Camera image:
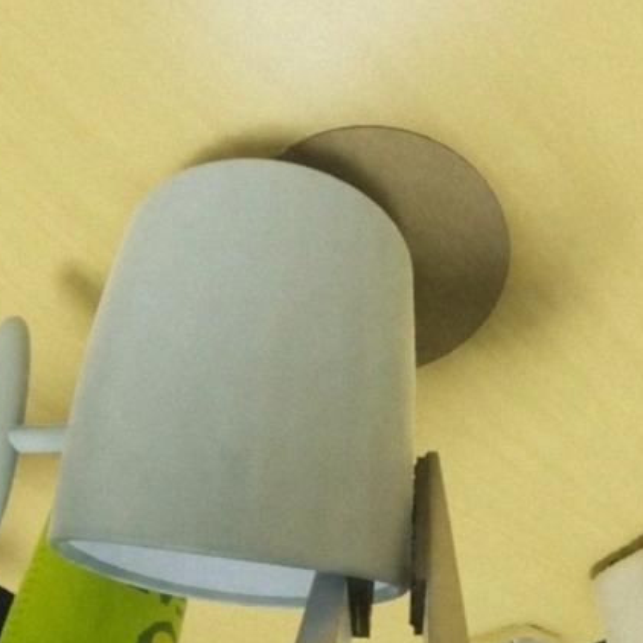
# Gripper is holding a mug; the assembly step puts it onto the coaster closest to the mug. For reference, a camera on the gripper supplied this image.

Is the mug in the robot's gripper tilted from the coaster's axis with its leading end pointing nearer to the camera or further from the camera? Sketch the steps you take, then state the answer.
Leading end at (265, 275)
50 mm back along its center line: (244, 421)
If it were straight, that would be at (234, 387)
The difference has a component of 37.5 px further from the camera
At about 2.77 px/mm, that's 37.5 / 2.77 = 13.5 mm
Its rear end leans asin(13.5 / 50) = 16° that way, so its leading end points nearer to the camera
Answer: Nearer

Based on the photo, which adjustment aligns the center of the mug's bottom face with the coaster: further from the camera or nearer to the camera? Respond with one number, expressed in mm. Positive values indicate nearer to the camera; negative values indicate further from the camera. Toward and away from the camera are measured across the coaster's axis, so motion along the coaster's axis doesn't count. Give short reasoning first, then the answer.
Leading end at (265, 275), coaster at (367, 269)
Gap along the axis ≈ 19.3 mm
Pushed straight on, it lands at (274, 245)
Its miss has a component of 12.1 px nearer to the camera
Scale that way ≈ 2.51 px/mm
Offset = 12.1 / 2.51 = 4.8 mm
Answer: -4.8

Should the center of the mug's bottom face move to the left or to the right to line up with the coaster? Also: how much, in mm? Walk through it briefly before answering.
Leading end at (265, 275), coaster at (367, 269)
Gap along the axis ≈ 19.3 mm
Pushed straight on, it lands at (274, 245)
Its miss has a component of 95.6 px to the left
Scale that way ≈ 2.9 px/mm
Offset = 95.6 / 2.9 = 33.0 mm
Answer: 33.0 mm right
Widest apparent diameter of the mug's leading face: 286 px
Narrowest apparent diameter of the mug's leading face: 195 px
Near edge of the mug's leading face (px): (271, 157)
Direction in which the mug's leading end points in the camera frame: [-0.01, -0.70, 0.72]
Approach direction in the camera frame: [-0.01, -0.47, 0.88]
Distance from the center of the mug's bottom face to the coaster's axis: 33.3 mm
